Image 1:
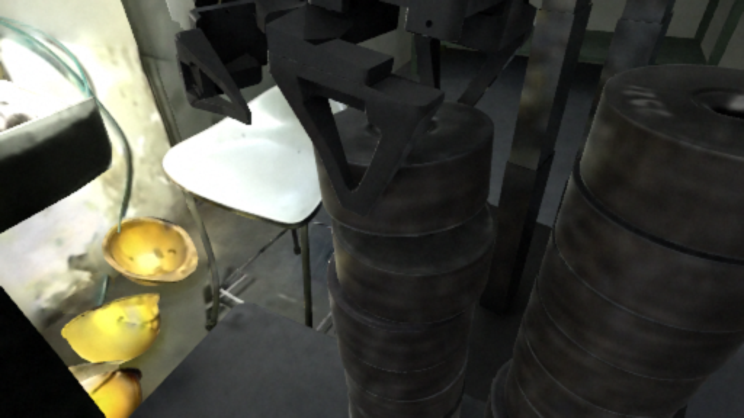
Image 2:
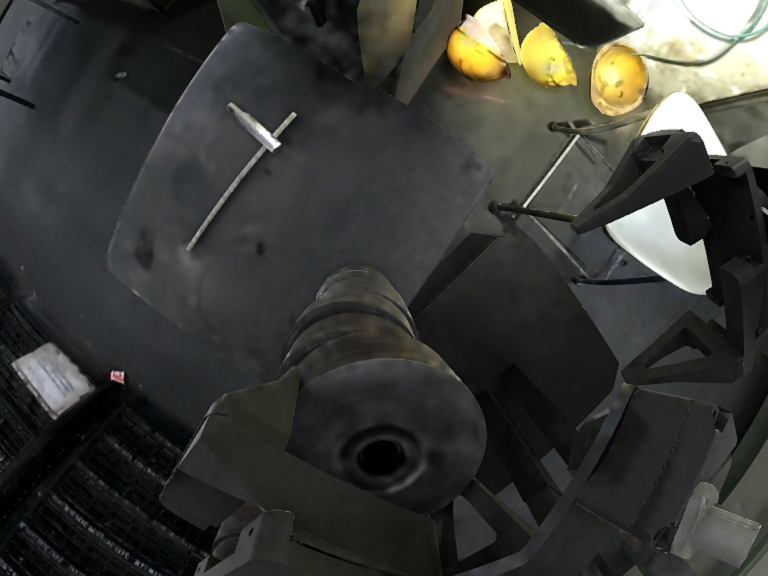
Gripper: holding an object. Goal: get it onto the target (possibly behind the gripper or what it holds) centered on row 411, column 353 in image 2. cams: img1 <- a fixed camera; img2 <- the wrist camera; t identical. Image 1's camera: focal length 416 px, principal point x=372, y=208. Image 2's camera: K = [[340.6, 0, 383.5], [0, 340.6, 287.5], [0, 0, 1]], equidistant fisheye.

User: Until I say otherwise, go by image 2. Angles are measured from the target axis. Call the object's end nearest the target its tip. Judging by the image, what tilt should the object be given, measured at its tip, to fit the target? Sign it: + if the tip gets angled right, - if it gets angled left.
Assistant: 6°

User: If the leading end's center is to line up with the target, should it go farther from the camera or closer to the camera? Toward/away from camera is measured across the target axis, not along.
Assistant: farther

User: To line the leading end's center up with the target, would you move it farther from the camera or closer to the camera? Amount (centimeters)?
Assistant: 0.4 cm farther

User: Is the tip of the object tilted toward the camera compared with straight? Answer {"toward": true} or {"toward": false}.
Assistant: {"toward": false}

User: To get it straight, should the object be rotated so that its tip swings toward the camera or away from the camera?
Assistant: Toward the camera

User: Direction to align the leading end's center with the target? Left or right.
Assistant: left

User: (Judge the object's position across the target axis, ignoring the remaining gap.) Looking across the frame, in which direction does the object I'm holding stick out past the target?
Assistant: To the right.
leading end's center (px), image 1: x=403, y=189
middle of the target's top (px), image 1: x=413, y=214
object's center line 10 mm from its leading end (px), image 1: x=403, y=174
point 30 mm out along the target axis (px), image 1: x=414, y=171
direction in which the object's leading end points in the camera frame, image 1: [0.08, 0.85, 0.53]
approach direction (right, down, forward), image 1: [0.03, 0.80, 0.61]
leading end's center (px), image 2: x=371, y=416
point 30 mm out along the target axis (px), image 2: x=350, y=442
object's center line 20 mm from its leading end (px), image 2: x=376, y=436
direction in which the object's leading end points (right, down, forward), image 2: [-0.14, -0.15, 0.98]
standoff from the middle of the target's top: 1.1 cm
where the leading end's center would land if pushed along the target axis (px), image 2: x=371, y=405
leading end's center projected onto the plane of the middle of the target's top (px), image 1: x=403, y=204

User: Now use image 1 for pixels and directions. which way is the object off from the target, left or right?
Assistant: left

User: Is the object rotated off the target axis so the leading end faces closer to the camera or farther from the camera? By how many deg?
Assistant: 5 degrees closer
